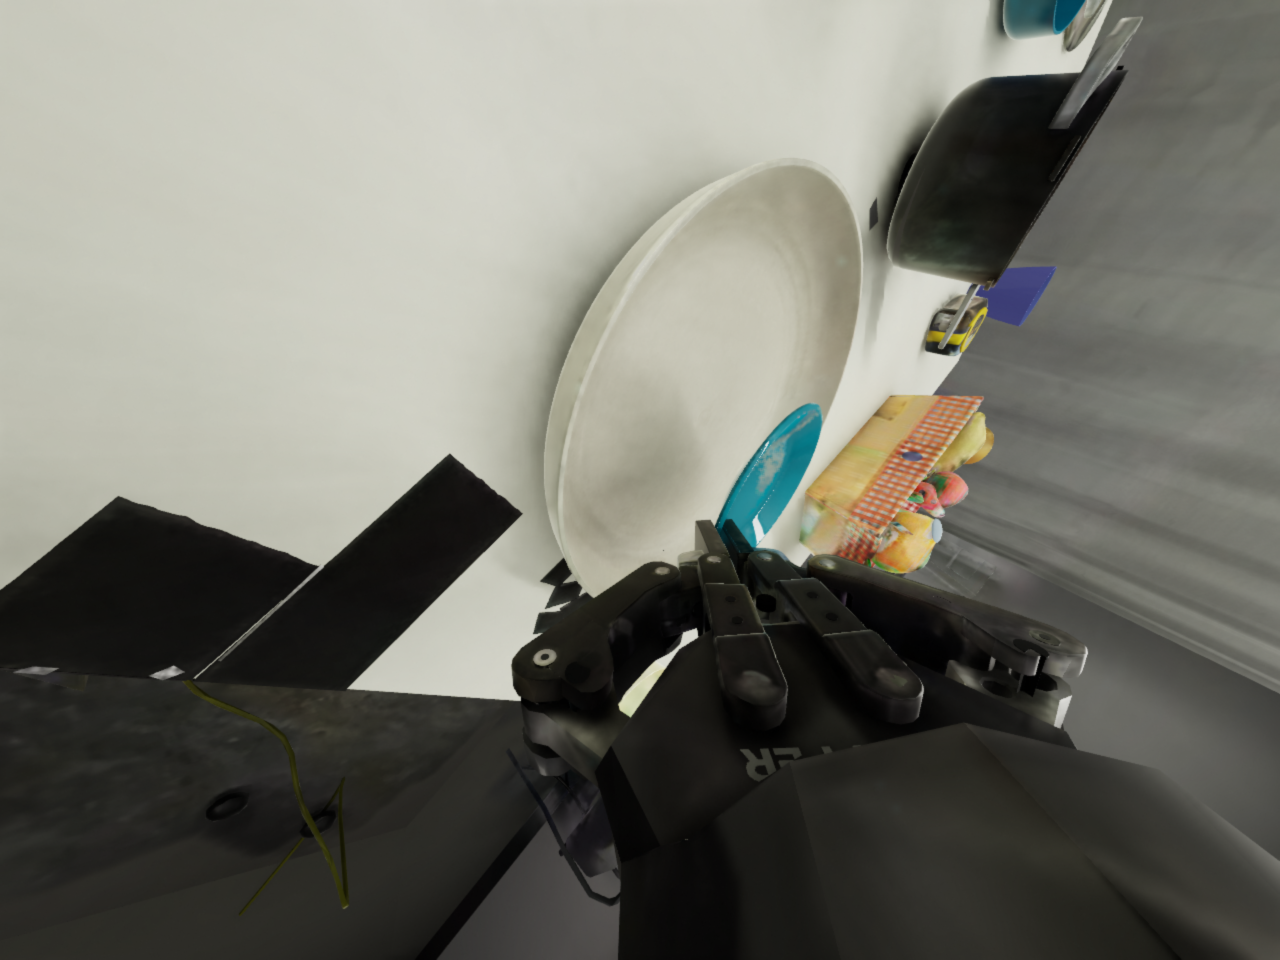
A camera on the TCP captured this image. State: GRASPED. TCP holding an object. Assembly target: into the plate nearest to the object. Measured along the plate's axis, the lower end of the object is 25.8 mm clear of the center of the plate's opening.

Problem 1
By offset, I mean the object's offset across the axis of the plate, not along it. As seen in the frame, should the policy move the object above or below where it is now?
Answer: Above
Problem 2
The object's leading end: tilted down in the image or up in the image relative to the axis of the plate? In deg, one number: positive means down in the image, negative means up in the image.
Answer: -1
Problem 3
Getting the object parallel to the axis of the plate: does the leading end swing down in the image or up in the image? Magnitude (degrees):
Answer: Down, 1 deg
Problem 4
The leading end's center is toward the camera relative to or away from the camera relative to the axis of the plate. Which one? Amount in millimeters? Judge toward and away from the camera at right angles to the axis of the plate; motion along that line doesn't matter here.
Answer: Toward, 16.1 mm
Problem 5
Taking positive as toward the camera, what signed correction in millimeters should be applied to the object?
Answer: -16.1 mm
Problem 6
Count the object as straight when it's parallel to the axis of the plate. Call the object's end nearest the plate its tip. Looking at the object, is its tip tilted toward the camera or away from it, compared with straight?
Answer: toward
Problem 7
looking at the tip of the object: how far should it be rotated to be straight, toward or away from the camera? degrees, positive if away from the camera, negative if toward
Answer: +5°
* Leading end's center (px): [751, 484]
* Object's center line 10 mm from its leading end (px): [768, 494]
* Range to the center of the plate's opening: 23.0 cm
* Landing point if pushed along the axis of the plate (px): [713, 463]
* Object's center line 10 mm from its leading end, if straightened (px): [768, 493]
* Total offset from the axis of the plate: 26.6 mm
